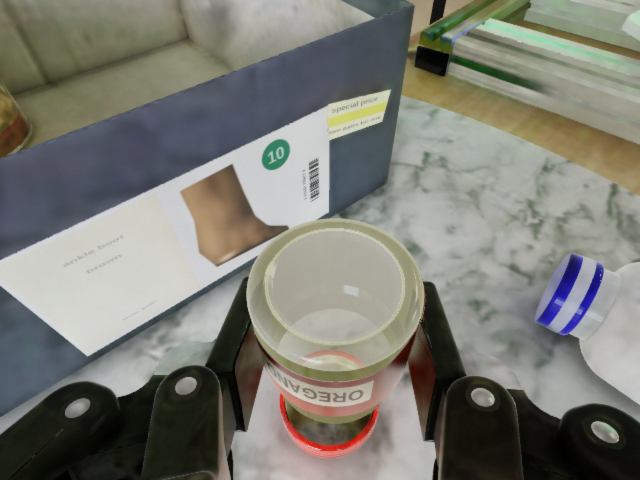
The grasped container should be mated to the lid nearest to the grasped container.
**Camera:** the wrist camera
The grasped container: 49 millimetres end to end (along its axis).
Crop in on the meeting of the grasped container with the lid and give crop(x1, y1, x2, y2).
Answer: crop(160, 200, 440, 480)
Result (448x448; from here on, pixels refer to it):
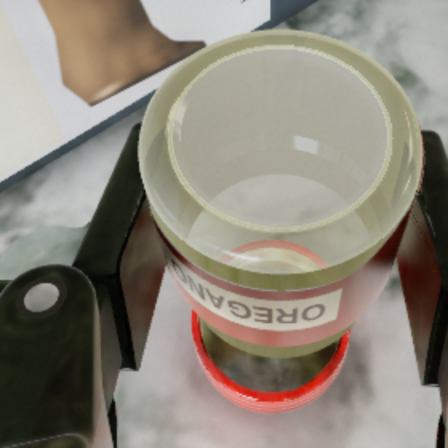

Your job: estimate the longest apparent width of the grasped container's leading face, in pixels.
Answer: 191 px

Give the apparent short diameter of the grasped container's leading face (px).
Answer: 183 px

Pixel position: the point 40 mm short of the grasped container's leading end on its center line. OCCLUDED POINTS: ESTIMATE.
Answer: (278, 156)

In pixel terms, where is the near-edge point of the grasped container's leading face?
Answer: (279, 358)

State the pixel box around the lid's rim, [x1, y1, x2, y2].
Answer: [197, 244, 343, 393]

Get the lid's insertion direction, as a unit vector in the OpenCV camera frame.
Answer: [0.02, 0.64, 0.77]

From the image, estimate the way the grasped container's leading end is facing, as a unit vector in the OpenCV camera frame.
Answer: [0.03, 0.64, 0.76]

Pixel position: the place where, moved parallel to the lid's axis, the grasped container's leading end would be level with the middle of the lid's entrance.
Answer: (278, 331)

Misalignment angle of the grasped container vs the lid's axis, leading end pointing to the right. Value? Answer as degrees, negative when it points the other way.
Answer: 0

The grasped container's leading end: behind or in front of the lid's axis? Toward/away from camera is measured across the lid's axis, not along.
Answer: in front

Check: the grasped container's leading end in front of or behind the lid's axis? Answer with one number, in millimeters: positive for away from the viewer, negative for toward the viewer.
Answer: -5

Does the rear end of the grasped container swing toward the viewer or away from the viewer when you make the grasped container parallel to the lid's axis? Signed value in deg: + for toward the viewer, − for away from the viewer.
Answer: 0

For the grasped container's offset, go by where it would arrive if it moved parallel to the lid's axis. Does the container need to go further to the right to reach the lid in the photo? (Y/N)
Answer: N

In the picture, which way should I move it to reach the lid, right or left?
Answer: left
